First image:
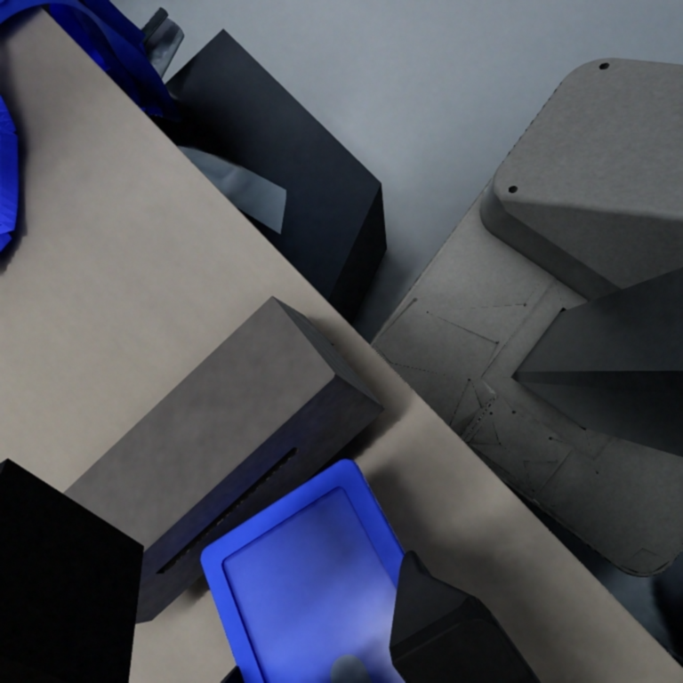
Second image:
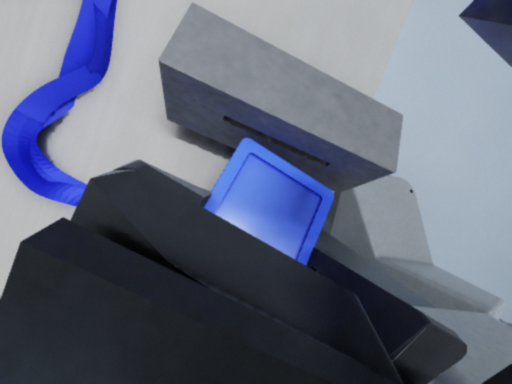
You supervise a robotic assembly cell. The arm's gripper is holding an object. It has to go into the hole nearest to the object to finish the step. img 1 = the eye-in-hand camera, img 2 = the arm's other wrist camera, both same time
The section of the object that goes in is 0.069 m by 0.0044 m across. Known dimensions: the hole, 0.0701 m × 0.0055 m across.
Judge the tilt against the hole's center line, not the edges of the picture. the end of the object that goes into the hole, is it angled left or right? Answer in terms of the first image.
right
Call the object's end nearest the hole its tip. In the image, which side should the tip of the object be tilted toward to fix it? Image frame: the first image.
Left
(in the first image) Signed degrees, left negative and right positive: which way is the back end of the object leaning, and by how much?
-7°
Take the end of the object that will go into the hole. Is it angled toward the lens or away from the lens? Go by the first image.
Toward the lens
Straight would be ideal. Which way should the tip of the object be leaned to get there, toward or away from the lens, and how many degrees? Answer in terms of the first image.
Away from the lens, 6°
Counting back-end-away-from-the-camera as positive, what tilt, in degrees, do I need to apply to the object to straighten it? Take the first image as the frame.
-6 degrees
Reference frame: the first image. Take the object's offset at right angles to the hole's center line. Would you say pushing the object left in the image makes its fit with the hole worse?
No
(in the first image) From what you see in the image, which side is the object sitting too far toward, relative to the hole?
The right
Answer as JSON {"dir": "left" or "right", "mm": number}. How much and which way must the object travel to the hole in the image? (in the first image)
{"dir": "left", "mm": 15}
